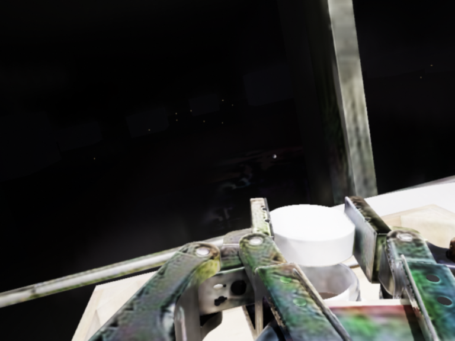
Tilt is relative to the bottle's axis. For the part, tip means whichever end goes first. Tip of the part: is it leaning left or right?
Left.
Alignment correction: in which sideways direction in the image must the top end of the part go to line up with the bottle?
Left
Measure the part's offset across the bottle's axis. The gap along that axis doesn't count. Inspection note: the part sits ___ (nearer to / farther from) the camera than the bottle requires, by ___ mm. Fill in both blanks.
Farther from, 3.3 mm
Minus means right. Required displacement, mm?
-0.7 mm
